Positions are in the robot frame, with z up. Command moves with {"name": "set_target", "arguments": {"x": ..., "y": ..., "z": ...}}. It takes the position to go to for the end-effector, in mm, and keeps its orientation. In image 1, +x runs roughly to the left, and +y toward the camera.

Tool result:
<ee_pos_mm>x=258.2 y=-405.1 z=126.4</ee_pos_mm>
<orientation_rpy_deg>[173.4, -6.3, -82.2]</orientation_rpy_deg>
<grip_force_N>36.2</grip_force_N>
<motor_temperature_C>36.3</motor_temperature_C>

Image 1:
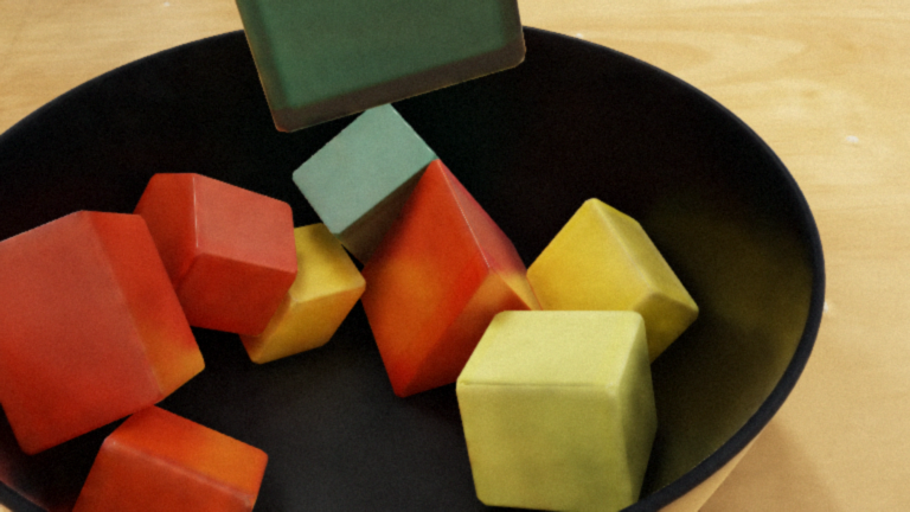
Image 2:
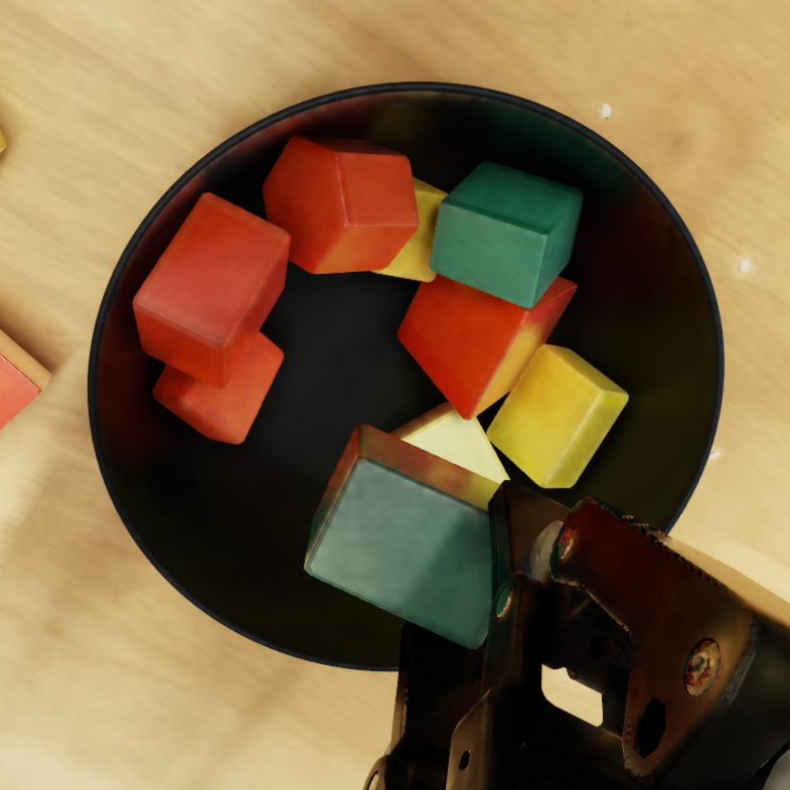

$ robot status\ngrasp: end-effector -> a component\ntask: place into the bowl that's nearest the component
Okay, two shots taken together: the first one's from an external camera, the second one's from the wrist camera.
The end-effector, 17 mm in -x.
{"name": "set_target", "arguments": {"x": 241.2, "y": -405.1, "z": 126.4}}
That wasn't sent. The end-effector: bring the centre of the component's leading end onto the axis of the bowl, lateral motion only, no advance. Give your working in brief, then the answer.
Now at x=258.2 y=-405.1 z=126.4
Move by x=3.8 y=-11.4 z=0.0
x: 258.2 + 3.8 = 262.0
y: -405.1 - 11.4 = -416.5
z: 126.4 + 0.0 = 126.4
Answer: {"name": "set_target", "arguments": {"x": 262.0, "y": -416.5, "z": 126.4}}
